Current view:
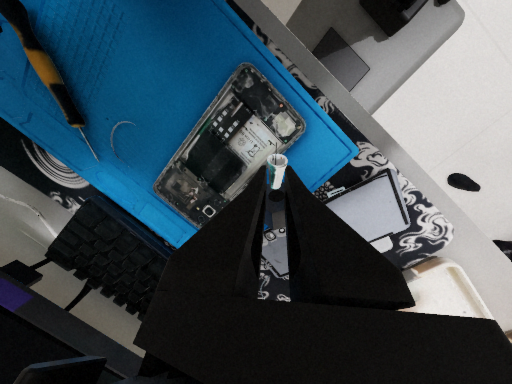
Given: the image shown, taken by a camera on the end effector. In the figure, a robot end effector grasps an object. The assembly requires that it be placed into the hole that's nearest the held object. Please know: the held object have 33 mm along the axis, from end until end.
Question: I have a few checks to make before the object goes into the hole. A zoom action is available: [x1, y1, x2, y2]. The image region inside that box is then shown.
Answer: [220, 130, 330, 240]
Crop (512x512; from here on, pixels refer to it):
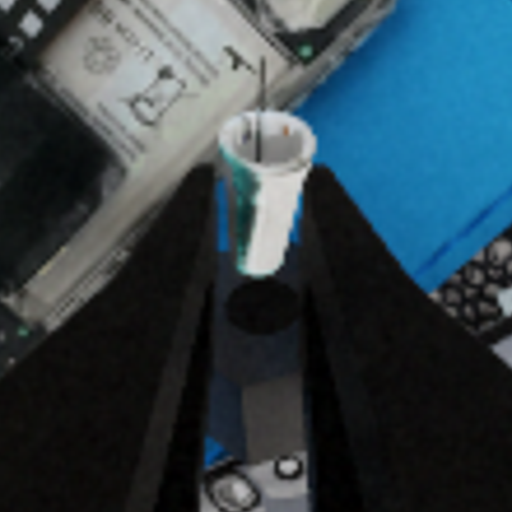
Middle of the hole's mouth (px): (262,305)
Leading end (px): (256,259)
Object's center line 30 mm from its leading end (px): (270,82)
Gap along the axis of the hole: 18 mm
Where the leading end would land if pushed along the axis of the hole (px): (260,334)

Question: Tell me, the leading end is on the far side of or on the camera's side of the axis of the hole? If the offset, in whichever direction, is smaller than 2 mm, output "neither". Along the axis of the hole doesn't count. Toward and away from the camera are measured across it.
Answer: Camera's side

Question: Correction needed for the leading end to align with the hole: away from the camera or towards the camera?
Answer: Away

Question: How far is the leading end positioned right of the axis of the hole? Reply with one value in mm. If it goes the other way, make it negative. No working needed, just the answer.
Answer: -1

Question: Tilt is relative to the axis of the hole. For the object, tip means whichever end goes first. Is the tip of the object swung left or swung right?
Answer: It's swung left.

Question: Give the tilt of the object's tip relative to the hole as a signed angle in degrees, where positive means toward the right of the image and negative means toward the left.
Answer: -5°
